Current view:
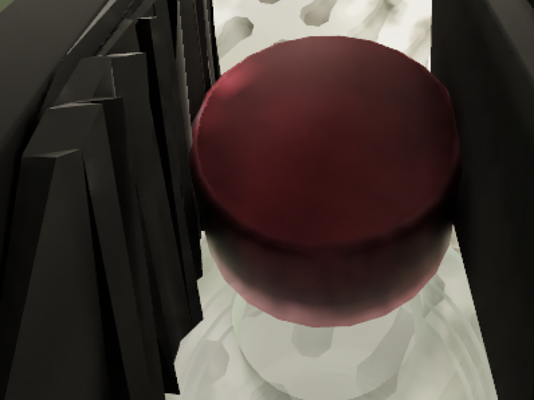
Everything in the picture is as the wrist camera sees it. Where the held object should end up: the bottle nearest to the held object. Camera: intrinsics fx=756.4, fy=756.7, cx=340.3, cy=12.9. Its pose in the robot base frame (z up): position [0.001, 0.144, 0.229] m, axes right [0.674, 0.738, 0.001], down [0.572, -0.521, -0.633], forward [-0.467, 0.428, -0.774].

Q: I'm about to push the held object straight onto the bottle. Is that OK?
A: No. Swing the held object's back end 7° nearer to the camera, pivoting on its lower end. Shift the held object 0.5 mm to the left and 3.9 mm nearer to the camera. Then push it straight on.
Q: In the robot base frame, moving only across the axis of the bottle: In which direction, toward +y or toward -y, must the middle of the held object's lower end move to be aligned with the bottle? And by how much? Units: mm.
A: -y, 2.9 mm
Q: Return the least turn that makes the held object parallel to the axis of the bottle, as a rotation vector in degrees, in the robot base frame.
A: [4, 6, 0]
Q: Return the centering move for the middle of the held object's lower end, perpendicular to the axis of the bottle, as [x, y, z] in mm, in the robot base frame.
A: [2.7, -2.9, 0.0]
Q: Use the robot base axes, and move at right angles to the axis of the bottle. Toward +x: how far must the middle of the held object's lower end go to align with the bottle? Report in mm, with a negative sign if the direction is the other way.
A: 2.7
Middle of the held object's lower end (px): (329,211)
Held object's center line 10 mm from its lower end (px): (327,152)
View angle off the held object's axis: 32°
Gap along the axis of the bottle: 14.0 mm
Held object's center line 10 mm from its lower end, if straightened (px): (328,164)
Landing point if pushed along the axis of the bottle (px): (330,262)
